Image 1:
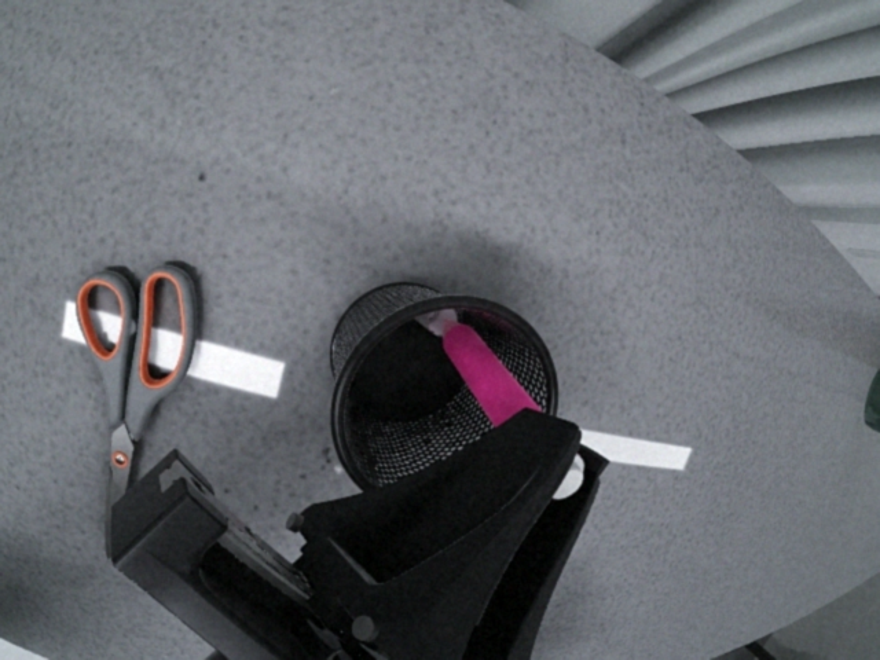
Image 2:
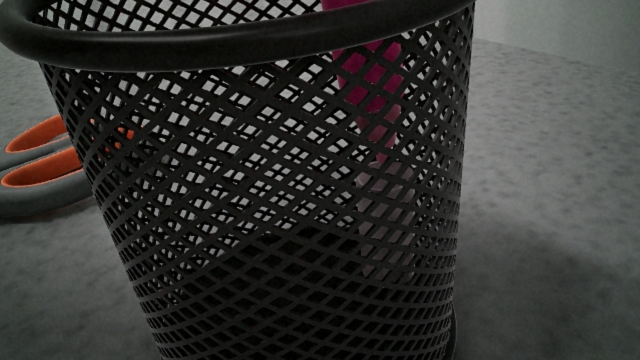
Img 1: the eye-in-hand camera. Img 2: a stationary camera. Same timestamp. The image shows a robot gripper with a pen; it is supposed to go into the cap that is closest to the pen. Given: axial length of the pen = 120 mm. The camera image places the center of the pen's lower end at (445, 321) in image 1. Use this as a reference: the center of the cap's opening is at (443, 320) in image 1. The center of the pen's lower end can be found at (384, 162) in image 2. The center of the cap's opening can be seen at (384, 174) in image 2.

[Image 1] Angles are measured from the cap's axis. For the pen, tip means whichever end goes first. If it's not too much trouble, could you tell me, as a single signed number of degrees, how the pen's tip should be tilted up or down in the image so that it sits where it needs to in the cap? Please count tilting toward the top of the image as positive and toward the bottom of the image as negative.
-12°

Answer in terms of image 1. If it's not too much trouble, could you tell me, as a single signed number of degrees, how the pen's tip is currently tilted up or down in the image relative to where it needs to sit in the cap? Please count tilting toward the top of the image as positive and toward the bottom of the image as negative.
+12°

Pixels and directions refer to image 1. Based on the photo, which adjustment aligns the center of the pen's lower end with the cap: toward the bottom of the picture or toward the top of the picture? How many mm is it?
0 mm

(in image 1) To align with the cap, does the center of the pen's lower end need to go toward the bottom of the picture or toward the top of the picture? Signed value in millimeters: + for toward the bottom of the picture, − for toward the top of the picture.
0

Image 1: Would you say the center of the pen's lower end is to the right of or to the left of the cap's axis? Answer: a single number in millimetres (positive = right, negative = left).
0
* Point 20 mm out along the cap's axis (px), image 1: (455, 328)
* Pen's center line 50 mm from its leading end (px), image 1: (480, 369)
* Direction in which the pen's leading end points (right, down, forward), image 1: [-0.27, -0.39, 0.88]
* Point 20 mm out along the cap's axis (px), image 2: (382, 108)
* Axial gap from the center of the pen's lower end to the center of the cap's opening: 4 mm
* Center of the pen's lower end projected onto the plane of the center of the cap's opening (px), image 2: (385, 174)
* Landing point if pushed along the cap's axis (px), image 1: (443, 320)

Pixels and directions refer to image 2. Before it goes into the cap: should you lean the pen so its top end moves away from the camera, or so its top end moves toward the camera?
away
